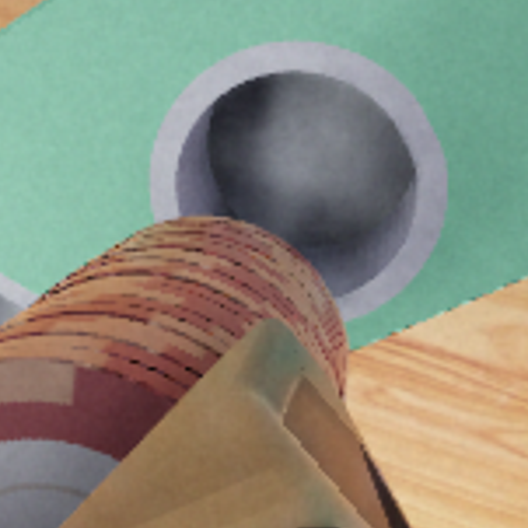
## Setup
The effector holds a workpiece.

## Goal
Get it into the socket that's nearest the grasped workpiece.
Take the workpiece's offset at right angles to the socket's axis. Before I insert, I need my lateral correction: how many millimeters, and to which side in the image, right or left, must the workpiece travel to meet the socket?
3.0 mm, right
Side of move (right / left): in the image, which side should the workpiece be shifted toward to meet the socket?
Right
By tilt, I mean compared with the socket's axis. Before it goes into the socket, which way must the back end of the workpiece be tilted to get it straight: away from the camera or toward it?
The back end must be tilted 10° away from the camera.
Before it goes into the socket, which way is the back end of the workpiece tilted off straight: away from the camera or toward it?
The back end is tilted 10° toward the camera.
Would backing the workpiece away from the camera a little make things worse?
Yes
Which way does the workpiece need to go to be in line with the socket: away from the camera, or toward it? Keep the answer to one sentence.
It needs to go toward the camera.
